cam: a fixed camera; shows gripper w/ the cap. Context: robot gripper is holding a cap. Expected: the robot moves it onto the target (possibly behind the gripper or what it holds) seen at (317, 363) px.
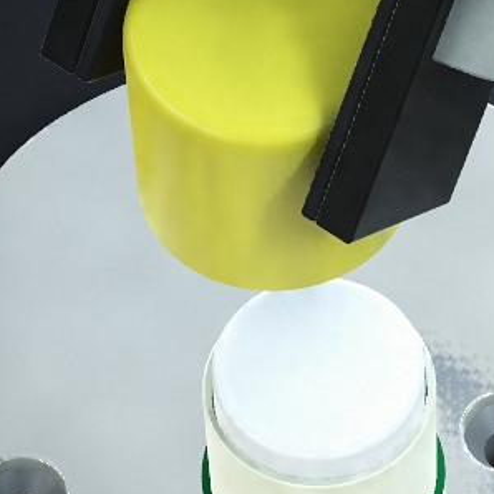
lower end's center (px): x=275, y=175
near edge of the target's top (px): x=323, y=456
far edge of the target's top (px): x=312, y=273
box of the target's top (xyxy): [212, 274, 423, 455]
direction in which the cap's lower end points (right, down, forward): [-0.01, 0.55, 0.83]
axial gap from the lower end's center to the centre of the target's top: 19.6 mm
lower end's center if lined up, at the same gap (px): x=313, y=273
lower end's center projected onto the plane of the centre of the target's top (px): x=281, y=268

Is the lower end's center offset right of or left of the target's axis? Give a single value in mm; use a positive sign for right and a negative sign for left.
-3.5

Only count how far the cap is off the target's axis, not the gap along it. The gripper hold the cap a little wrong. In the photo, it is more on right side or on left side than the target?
Left side

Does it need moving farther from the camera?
No.

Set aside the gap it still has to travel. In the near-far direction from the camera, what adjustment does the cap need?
Move it nearer the camera.

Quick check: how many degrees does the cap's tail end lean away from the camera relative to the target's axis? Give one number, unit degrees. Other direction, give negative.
1
